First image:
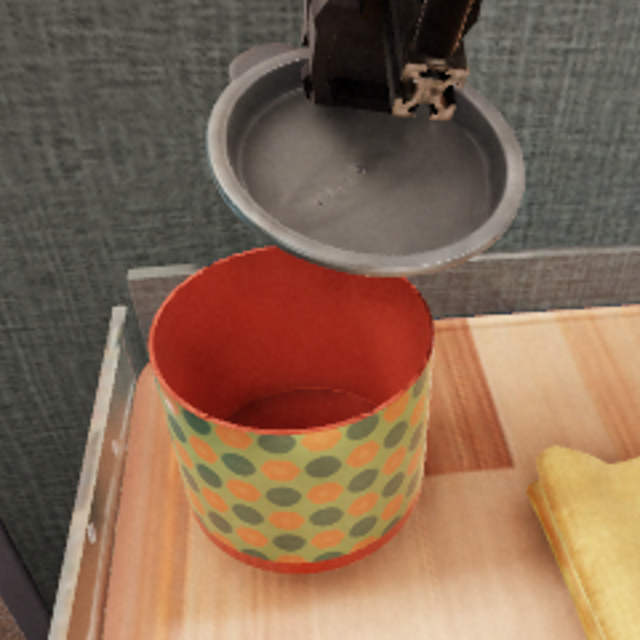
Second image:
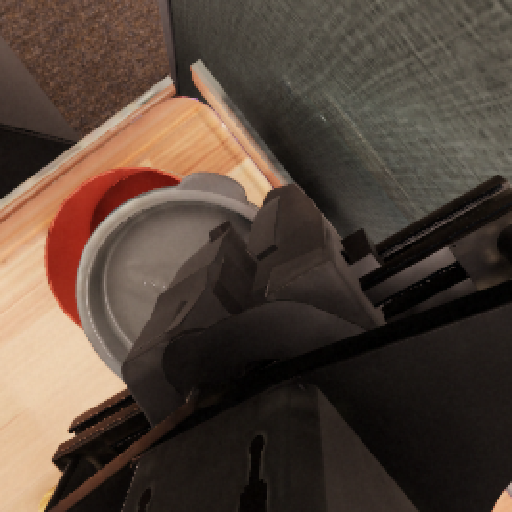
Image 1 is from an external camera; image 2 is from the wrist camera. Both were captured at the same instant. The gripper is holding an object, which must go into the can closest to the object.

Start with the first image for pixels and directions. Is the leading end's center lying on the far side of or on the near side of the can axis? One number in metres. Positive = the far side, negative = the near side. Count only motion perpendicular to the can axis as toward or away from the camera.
0.0160

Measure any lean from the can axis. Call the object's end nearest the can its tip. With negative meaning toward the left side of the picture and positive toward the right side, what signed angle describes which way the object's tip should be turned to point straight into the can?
+7°

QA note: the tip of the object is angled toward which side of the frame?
Left

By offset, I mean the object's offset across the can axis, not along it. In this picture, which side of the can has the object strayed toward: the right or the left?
It has strayed toward the right.

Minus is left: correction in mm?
-17.3 mm

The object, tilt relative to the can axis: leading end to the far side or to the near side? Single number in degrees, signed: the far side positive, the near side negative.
14

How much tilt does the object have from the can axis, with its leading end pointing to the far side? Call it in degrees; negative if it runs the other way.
14
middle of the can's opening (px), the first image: (294, 326)
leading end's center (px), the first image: (366, 169)
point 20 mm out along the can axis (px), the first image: (287, 253)
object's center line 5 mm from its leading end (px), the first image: (369, 151)
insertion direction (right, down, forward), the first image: [-0.03, 0.71, 0.71]
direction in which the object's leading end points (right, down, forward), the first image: [-0.17, 0.52, 0.84]
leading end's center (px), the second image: (194, 290)
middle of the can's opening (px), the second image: (134, 254)
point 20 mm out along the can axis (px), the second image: (122, 266)
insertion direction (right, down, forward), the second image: [-0.04, 0.05, 1.00]
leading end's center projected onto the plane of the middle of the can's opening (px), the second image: (198, 268)
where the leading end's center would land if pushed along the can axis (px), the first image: (366, 280)

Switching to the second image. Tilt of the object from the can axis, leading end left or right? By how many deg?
8 degrees right

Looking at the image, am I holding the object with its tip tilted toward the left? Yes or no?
No

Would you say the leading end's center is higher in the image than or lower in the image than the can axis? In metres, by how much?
0.0052 m lower
